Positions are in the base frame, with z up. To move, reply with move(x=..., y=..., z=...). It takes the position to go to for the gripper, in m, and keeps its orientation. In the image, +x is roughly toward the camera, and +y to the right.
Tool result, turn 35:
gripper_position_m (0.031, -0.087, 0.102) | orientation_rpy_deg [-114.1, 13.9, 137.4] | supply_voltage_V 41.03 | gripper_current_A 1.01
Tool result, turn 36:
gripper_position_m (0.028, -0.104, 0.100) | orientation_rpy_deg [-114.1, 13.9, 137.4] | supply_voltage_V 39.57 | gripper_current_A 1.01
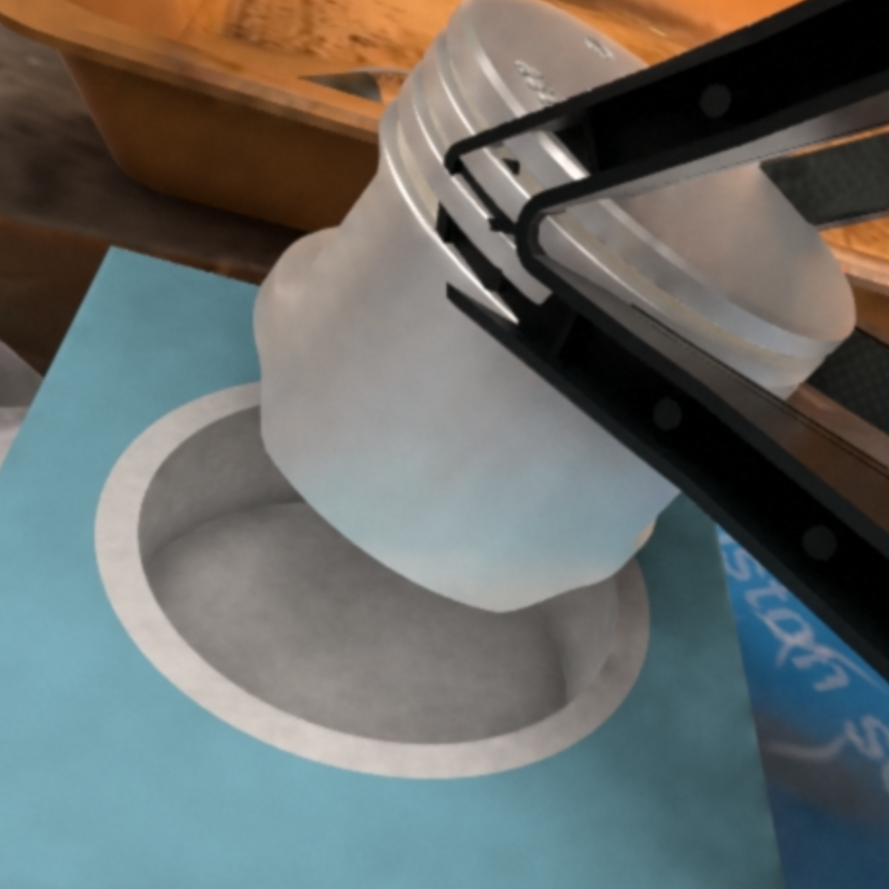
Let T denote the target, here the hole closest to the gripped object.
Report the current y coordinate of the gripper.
-0.104
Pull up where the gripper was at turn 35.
(0.031, -0.087, 0.102)
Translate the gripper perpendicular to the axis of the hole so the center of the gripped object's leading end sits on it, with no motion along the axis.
move(x=0.038, y=-0.106, z=0.100)
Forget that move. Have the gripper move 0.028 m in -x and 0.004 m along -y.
move(x=0.000, y=-0.108, z=0.100)
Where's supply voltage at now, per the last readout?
39.57 V
